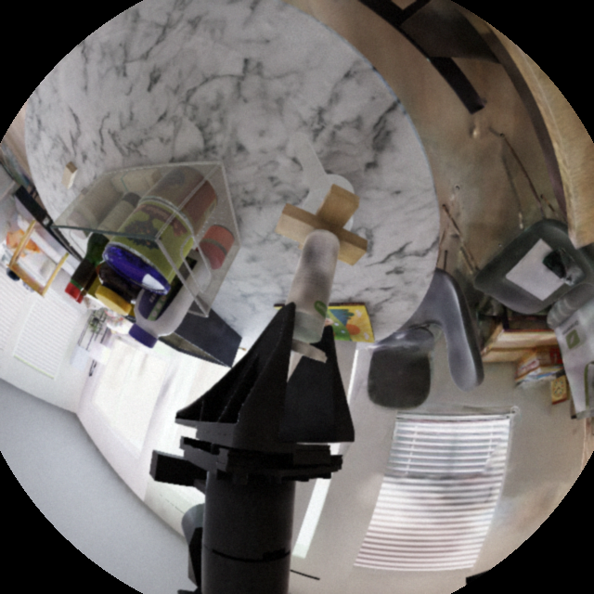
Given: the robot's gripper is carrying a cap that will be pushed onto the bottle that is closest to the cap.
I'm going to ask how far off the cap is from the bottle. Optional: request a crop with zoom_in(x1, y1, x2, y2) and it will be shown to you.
zoom_in(260, 270, 360, 370)
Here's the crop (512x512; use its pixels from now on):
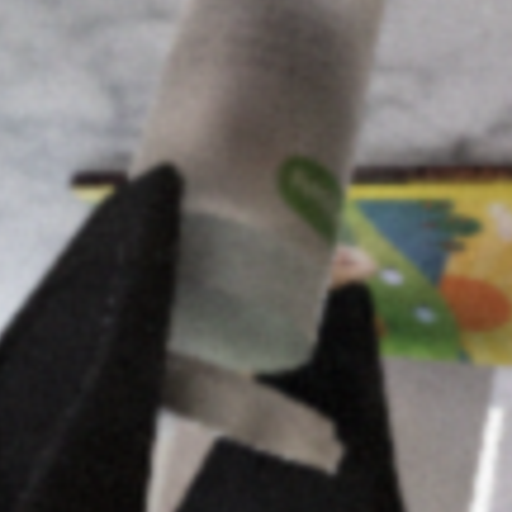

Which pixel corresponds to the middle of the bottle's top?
[201, 330]

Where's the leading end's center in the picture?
[216, 378]

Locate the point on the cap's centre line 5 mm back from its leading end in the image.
[202, 416]

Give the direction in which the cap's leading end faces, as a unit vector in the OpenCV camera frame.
[0.35, -0.89, 0.29]

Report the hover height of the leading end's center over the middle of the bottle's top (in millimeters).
5

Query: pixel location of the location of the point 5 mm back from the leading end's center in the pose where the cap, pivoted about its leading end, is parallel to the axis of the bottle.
[207, 416]

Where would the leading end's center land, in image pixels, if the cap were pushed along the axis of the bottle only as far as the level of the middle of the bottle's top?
[226, 341]

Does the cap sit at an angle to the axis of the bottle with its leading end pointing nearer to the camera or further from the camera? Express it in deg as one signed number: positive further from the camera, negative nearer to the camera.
-11

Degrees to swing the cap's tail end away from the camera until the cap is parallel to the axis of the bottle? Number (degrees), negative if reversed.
-11

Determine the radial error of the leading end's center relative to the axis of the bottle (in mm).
4
